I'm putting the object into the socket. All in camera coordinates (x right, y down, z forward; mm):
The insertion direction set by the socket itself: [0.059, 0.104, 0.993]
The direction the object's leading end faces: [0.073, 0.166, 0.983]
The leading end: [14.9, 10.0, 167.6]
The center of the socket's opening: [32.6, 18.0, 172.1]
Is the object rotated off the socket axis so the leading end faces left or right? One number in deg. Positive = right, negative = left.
1
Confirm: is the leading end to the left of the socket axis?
yes
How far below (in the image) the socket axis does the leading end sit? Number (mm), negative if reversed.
-7
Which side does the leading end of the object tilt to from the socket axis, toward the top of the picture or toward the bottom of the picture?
down
